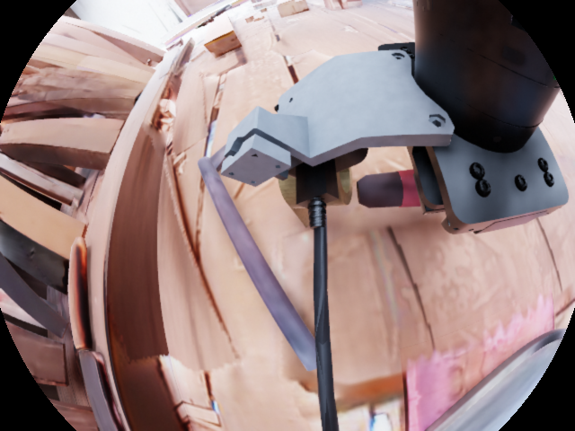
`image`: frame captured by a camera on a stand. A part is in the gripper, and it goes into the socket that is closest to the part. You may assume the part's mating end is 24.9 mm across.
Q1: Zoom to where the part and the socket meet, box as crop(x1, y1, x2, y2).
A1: crop(290, 100, 440, 250)
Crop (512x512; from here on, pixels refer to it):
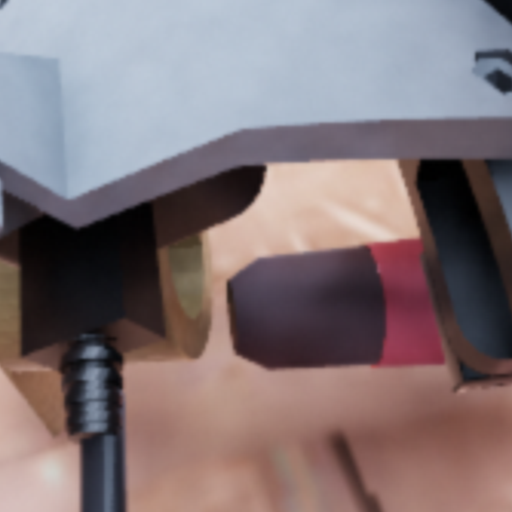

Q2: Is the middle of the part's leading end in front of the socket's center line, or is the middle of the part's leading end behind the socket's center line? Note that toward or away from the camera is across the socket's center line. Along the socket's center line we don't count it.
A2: Behind

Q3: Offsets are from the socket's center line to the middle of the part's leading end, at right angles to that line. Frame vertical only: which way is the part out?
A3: Toward the bottom

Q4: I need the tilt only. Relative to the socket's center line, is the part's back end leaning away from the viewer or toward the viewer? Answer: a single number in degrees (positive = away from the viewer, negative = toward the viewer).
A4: +17

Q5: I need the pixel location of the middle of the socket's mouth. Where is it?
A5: (186, 248)

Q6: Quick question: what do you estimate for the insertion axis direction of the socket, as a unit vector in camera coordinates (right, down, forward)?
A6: [-0.86, 0.03, 0.52]

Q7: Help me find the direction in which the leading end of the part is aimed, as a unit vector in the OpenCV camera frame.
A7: [-0.97, 0.08, 0.24]

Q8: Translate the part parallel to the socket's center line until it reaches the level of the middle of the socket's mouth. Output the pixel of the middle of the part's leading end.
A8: (206, 318)
